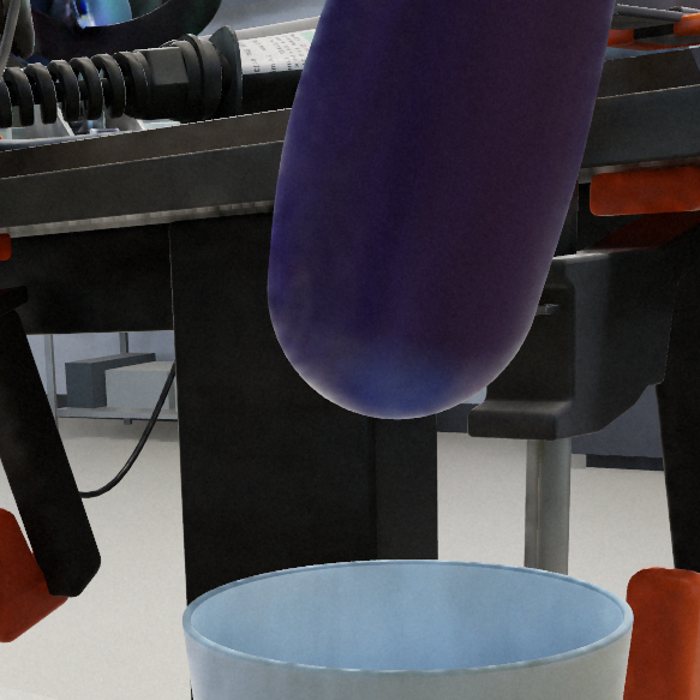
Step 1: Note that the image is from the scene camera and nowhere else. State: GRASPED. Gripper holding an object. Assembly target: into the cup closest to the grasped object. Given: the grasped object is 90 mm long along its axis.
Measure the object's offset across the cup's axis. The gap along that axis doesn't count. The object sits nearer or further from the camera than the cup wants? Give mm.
Further, 12 mm.
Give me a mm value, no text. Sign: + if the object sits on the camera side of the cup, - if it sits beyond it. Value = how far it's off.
-12
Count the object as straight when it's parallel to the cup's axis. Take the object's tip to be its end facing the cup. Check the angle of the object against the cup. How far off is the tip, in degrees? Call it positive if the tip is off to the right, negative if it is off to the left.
-14°
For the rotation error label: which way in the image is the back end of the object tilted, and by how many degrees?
Right, 14°
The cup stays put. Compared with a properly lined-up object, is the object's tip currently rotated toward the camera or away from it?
The tip is rotated 13° away from the camera.
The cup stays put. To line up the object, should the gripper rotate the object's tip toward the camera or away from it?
Rotate the tip 13° toward the camera.
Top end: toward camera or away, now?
toward
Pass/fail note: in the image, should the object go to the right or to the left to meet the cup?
To the right
